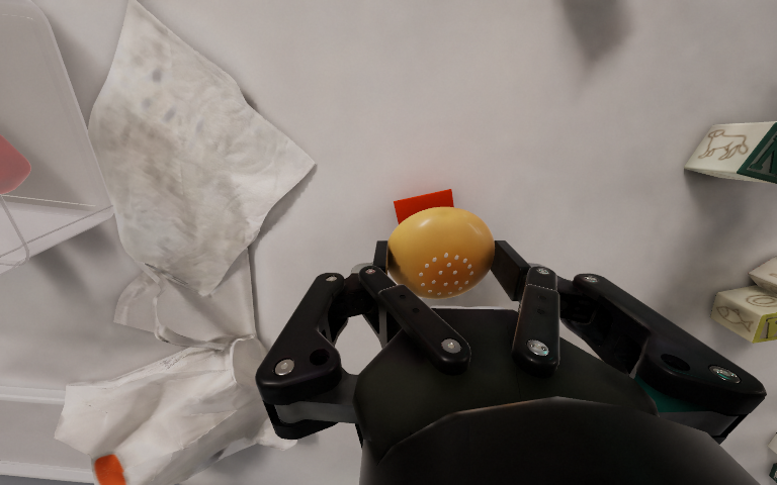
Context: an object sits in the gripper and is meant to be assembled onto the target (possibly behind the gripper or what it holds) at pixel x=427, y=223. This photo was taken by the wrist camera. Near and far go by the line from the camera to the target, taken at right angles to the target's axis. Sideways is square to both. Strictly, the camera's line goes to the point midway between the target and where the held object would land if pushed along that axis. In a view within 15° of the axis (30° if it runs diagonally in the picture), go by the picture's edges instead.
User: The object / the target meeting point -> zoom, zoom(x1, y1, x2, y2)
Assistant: zoom(350, 160, 520, 330)
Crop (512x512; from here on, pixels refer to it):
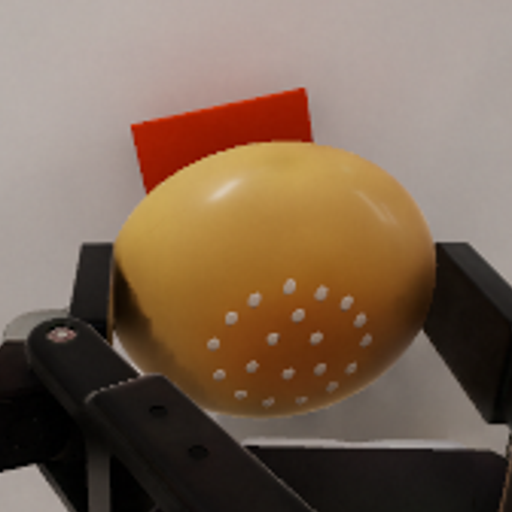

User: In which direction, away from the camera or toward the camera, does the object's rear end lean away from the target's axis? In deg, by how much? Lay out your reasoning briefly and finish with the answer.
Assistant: Leading end at (266, 285)
10 mm back along its center line: (273, 313)
If it were straight, that would be at (272, 306)
The difference has a component of 7.5 px away from the camera
At about 4.01 px/mm, that's 7.5 / 4.01 = 1.9 mm
Its rear end leans asin(1.9 / 10) = 11° that way, so its leading end points toward the camera
Answer: away, 11°

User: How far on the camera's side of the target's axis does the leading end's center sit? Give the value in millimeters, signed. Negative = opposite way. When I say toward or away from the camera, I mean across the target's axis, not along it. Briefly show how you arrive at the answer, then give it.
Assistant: Leading end at (266, 285), target at (232, 192)
Gap along the axis ≈ 8.1 mm
Pushed straight on, it lands at (261, 271)
Its miss has a component of 84.1 px away from the camera
Scale that way ≈ 3.89 px/mm
Offset = 84.1 / 3.89 = 21.6 mm
Answer: -21.6
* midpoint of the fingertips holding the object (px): (262, 268)
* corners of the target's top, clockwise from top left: (128, 124), (308, 85), (330, 256), (165, 286)
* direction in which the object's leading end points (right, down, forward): [0.01, -0.56, 0.83]
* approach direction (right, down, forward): [0.05, -0.39, 0.92]
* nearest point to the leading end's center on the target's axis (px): (236, 203)
